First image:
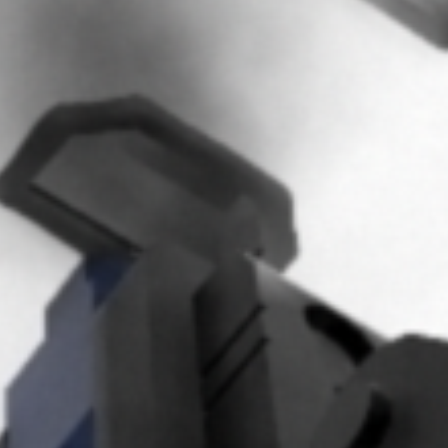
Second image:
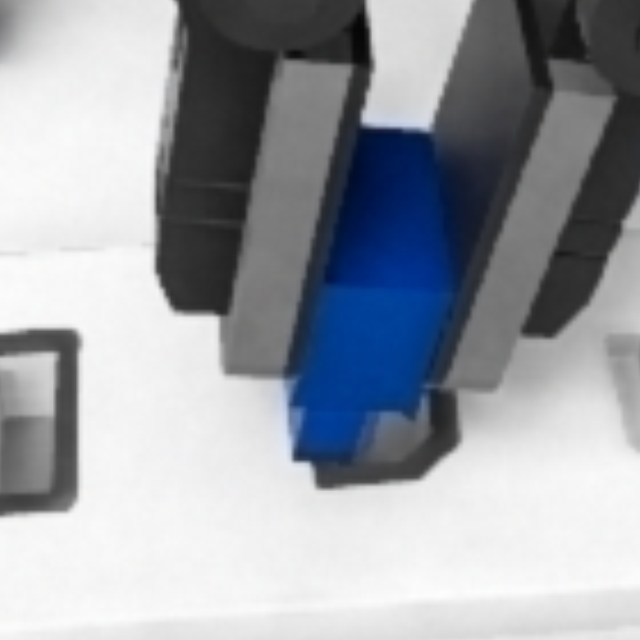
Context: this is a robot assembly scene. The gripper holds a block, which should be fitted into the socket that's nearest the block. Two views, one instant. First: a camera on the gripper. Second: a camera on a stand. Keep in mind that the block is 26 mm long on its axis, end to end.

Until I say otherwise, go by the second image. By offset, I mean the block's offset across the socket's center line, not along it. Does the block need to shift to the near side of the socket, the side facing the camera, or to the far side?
far

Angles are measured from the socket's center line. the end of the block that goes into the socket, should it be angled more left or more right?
right

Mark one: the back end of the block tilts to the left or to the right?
right

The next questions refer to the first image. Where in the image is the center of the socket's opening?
(160, 207)

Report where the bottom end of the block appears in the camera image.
(158, 320)

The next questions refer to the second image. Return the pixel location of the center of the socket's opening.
(378, 394)

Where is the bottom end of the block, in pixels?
(325, 396)

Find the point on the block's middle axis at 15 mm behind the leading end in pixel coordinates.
(353, 291)

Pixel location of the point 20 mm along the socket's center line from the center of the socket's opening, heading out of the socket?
(387, 253)

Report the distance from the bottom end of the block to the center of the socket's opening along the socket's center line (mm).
5

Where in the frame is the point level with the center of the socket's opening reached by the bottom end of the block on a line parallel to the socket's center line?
(324, 430)

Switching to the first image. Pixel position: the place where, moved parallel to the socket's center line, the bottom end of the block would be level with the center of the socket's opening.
(162, 279)
